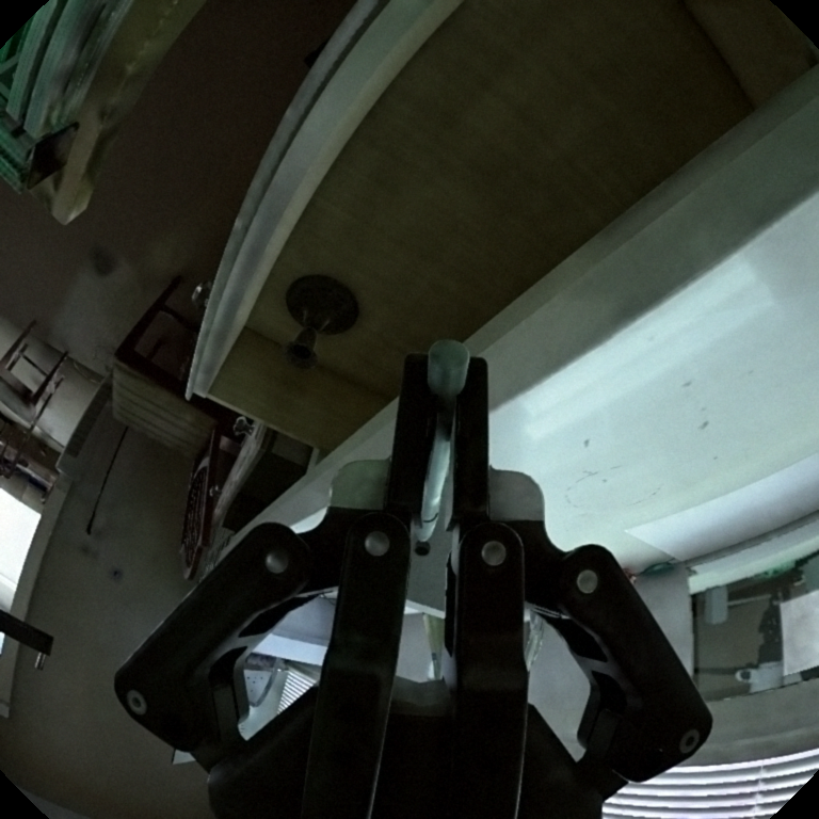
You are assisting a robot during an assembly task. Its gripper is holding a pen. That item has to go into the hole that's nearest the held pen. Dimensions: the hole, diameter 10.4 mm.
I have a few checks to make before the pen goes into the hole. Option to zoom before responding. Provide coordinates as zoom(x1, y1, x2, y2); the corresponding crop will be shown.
zoom(360, 490, 470, 600)
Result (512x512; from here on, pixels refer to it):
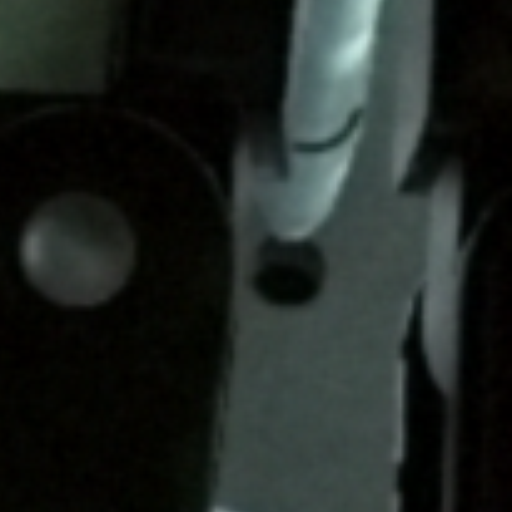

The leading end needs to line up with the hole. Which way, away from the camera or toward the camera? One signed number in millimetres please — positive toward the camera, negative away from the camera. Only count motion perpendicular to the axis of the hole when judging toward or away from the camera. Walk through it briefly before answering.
Leading end at (291, 215), hole at (287, 269)
Gap along the axis ≈ 15.5 mm
Pushed straight in, it lands at (286, 249)
Its miss has a component of 20.2 px away from the camera
Scale that way ≈ 7.12 px/mm
Offset = 20.2 / 7.12 = 2.8 mm
Answer: 2.8

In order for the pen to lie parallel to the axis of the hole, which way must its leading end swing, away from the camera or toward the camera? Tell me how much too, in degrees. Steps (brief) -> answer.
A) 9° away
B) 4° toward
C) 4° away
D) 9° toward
Leading end at (291, 215)
50 mm back along its center line: (309, 104)
If it were straight, that would be at (316, 69)
The difference has a component of 34.6 px toward the camera
At about 9.36 px/mm, that's 34.6 / 9.36 = 3.7 mm
Its tail end leans asin(3.7 / 50) = 4° that way, so its leading end points away from the camera
Answer: B

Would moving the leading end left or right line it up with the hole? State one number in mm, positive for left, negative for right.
-0.6
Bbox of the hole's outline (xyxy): [248, 232, 327, 307]
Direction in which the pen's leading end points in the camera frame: [0.00, 0.53, 0.85]
